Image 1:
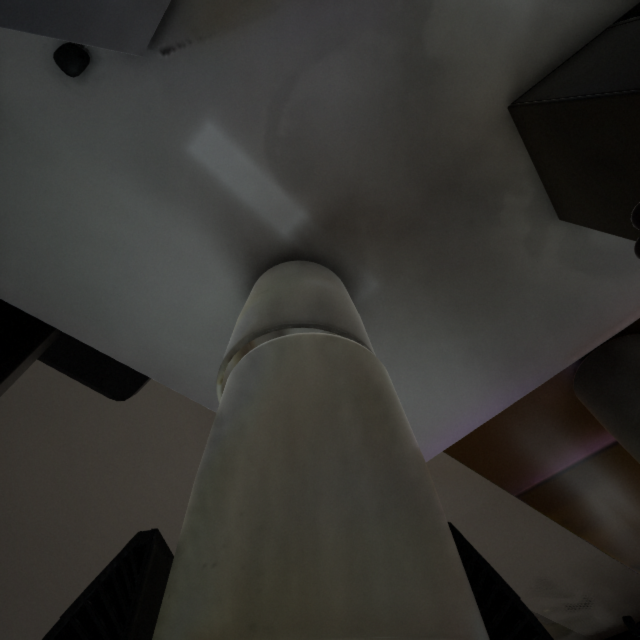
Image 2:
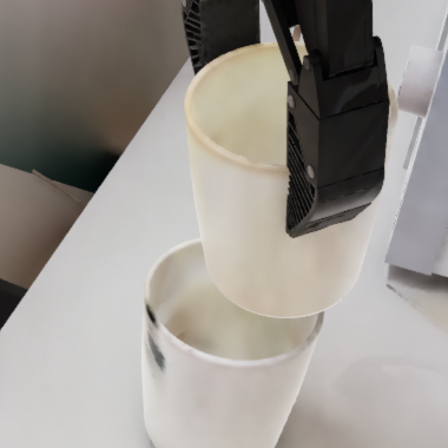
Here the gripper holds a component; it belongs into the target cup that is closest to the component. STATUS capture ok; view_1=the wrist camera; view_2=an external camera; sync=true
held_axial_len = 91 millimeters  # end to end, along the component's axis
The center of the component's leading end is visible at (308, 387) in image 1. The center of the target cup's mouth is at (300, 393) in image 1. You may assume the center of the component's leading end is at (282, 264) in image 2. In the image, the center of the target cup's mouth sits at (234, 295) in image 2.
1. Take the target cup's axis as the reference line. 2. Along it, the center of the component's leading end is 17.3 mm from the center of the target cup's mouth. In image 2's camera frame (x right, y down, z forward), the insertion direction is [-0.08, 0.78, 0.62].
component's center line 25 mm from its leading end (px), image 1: (310, 439)
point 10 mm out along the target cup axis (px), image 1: (300, 408)
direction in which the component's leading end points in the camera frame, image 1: [-0.06, -0.64, 0.77]
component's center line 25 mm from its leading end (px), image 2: (284, 223)
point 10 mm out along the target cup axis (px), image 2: (237, 279)
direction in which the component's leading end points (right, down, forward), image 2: [0.05, 0.75, 0.66]
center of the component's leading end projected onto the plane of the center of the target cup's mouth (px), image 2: (276, 292)
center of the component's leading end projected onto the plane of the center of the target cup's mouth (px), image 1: (307, 362)
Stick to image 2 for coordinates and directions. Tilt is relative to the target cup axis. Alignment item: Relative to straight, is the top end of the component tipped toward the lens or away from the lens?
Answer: The top end is tipped 5° toward the lens.
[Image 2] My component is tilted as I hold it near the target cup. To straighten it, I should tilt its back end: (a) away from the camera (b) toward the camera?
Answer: a
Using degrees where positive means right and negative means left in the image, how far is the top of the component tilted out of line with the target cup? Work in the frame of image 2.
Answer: -7°
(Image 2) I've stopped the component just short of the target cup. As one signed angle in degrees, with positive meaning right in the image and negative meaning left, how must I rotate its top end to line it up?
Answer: 7°
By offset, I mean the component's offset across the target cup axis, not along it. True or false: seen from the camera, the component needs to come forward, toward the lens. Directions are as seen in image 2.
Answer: True
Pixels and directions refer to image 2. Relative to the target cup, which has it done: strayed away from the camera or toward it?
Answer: away
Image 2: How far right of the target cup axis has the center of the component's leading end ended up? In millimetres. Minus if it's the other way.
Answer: 18.2
